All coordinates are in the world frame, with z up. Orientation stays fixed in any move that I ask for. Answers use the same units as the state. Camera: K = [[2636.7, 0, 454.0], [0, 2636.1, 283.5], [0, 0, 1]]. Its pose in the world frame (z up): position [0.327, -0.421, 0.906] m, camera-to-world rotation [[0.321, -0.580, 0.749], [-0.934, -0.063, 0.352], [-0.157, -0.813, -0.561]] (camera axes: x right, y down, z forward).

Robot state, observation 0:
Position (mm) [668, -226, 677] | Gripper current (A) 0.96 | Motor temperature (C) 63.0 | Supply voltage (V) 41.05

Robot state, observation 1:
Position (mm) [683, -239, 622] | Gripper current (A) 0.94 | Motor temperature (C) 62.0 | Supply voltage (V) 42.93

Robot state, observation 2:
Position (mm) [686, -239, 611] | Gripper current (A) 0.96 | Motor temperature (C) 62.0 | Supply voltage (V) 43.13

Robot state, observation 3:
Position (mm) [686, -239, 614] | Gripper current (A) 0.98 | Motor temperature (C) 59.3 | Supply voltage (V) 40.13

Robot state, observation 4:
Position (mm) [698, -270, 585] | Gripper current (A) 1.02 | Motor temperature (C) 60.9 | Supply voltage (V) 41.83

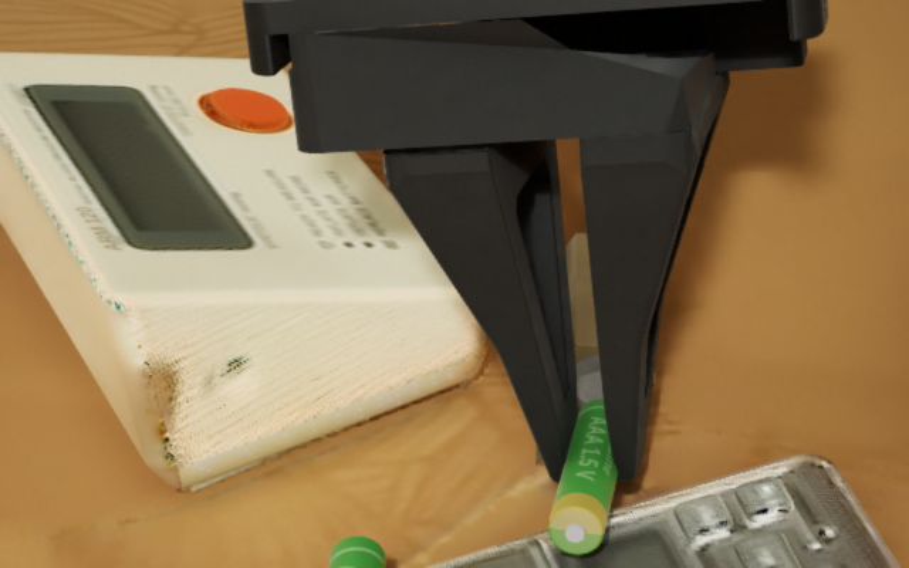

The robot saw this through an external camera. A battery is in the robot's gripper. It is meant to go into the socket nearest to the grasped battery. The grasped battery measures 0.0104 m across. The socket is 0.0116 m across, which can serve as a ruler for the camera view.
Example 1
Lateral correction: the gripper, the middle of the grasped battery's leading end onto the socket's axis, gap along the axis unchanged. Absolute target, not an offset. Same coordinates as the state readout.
[698, -270, 589]
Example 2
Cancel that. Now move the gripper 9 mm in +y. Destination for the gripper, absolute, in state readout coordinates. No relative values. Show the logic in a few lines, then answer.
Now at [698, -270, 585]
Move by [0, 9, 0]
x: 698 + 0 = 698
y: -270 + 9 = -261
z: 585 + 0 = 585
Answer: [698, -261, 585]
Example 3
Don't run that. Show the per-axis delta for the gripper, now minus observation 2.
[12, -31, -26]
